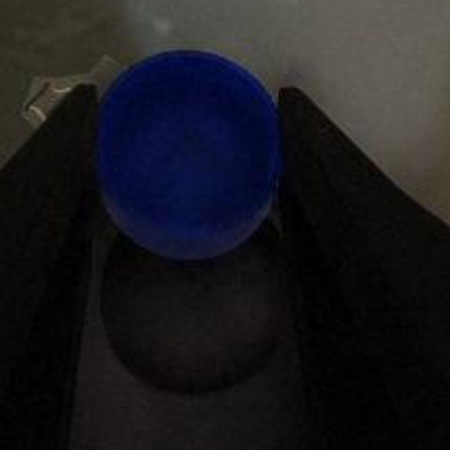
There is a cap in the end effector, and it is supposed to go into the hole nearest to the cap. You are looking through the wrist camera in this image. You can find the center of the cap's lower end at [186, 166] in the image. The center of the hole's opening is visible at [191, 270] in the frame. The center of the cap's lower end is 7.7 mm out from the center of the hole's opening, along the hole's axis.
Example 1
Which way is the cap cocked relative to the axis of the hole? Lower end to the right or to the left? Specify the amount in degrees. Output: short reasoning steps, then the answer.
Lower end at [186, 166]
10 mm back along its center line: [187, 137]
If it were straight, that would be at [177, 136]
The difference has a component of 9.3 px to the right
At about 6.53 px/mm, that's 9.3 / 6.53 = 1.4 mm
Its rear end leans asin(1.4 / 10) = 8° that way, so its lower end points to the left
Answer: 8° left

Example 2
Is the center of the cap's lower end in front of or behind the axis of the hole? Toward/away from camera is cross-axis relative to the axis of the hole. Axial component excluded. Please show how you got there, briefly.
Lower end at [186, 166], hole at [191, 270]
Gap along the axis ≈ 7.7 mm
Pushed straight in, it lands at [192, 186]
Its miss has a component of 78.2 px away from the viewer
Scale that way ≈ 6.33 px/mm
Offset = 78.2 / 6.33 = 12.4 mm
Answer: Behind

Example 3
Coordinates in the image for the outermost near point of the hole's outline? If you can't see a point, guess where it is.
[229, 388]

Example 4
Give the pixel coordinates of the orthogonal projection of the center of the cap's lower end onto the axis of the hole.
[184, 253]
